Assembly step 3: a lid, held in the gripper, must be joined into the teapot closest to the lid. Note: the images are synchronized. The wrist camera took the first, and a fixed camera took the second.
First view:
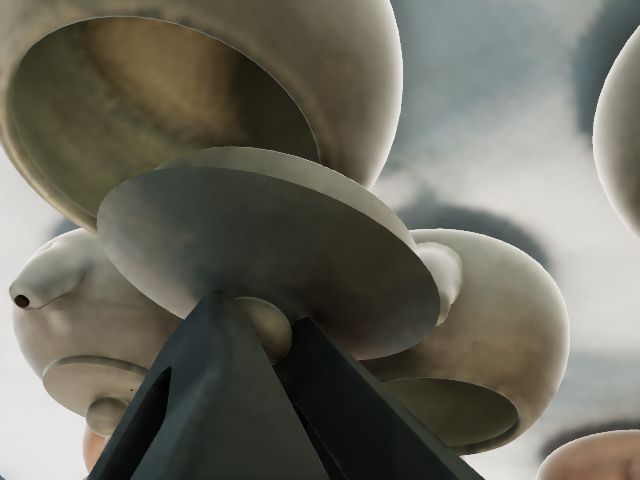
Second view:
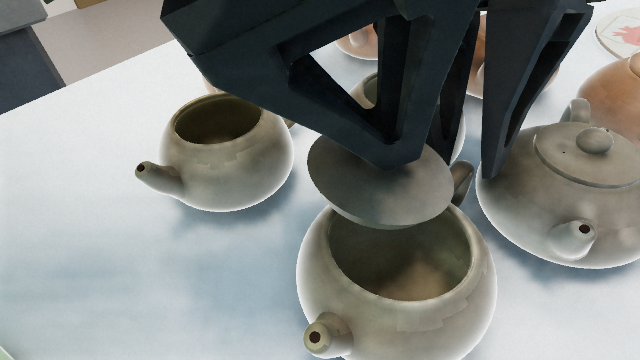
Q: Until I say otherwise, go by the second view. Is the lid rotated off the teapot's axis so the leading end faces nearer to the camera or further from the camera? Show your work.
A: Leading end at (375, 182)
10 mm back along its center line: (381, 164)
If it were straight, that would be at (377, 164)
The difference has a component of 0.9 px further from the camera
At about 1.72 px/mm, that's 0.9 / 1.72 = 0.5 mm
Its back end leans asin(0.5 / 10) = 3° that way, so its leading end points nearer to the camera
=> Nearer

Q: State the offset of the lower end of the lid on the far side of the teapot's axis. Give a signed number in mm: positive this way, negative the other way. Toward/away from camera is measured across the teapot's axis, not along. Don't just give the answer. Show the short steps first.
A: The second view: leading end at (375, 182), teapot at (398, 236)
The first view: leading end at (278, 245), teapot at (165, 162)
Let g be the gap along the axis, d the offset away from the second view's camera, and s the offset to the right in the second view
s ≈ -11.0 mm
In the second view it looks 20.0 mm out along the axis: 0.61 g + 0.79 d + 0.05 s = 20.0
In the first view it looks 23.4 mm across the axis (right is positive): 0.88 d - 0.48 s = 23.4
Solving: g = 7.0 mm, d = 20.6 mm
=> 20.6

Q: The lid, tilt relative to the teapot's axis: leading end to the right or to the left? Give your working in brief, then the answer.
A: Leading end at (375, 182)
10 mm back along its center line: (381, 164)
If it were straight, that would be at (377, 164)
The difference has a component of 4.2 px to the right
At about 2.58 px/mm, that's 4.2 / 2.58 = 1.6 mm
Its back end leans asin(1.6 / 10) = 9° that way, so its leading end points to the left
=> Left

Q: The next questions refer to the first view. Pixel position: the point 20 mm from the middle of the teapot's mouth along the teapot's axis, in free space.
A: (125, 248)

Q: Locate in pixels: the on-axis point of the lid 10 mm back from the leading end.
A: (262, 293)

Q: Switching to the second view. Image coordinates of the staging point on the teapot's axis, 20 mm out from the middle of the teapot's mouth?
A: (403, 201)

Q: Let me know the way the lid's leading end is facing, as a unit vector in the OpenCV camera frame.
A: [-0.12, 0.72, 0.69]

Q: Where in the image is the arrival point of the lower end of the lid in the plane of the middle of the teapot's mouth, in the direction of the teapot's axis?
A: (374, 193)

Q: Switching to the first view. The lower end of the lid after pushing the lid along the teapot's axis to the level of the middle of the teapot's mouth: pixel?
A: (284, 217)

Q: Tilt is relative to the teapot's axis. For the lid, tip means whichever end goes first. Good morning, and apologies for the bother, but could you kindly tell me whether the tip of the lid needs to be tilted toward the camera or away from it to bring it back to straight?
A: Away

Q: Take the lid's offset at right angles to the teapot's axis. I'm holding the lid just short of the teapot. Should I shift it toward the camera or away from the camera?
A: I should shift it toward the camera.

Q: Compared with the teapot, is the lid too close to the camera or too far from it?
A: Too far
